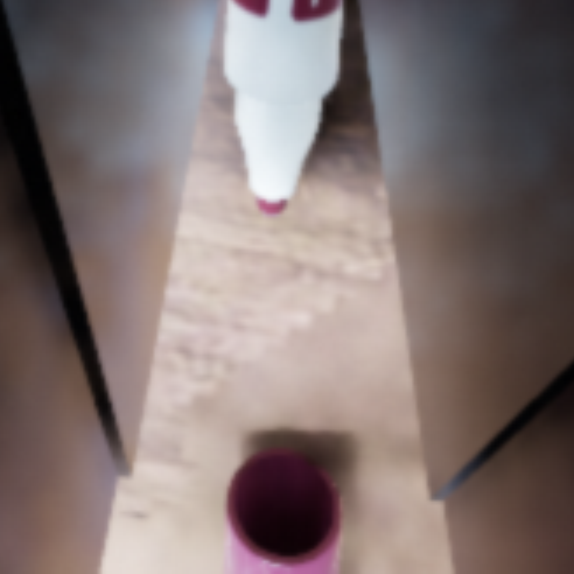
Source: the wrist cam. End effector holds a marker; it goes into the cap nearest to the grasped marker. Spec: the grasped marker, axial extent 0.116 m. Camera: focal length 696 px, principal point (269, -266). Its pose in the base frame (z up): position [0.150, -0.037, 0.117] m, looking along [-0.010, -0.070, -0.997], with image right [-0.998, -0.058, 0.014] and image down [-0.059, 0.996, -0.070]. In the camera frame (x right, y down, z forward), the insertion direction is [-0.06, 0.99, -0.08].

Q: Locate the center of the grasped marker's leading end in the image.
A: (270, 211)
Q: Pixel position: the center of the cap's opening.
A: (284, 502)
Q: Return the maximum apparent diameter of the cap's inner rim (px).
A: 105 px
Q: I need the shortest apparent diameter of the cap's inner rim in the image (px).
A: 96 px
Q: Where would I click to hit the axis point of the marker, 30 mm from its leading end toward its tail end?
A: (282, 33)
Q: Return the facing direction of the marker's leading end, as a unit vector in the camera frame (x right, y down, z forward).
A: [-0.06, 0.99, 0.13]
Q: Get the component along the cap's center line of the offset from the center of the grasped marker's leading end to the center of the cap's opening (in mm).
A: 35.7 mm
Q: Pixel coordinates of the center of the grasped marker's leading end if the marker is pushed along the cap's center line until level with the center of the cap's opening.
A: (257, 456)
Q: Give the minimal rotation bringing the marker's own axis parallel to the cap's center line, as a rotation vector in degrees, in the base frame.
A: [12, 0, 0]
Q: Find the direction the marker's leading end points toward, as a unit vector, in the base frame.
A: [0.00, 0.98, -0.20]
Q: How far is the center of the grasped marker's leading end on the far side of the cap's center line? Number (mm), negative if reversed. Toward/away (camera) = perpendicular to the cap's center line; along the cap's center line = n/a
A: 6.4
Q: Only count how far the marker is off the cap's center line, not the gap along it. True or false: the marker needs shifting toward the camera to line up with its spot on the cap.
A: True
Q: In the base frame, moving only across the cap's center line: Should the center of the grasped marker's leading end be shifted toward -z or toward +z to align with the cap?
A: +z
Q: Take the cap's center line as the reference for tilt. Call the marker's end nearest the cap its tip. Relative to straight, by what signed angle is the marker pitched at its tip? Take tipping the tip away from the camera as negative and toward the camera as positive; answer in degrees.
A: -12°
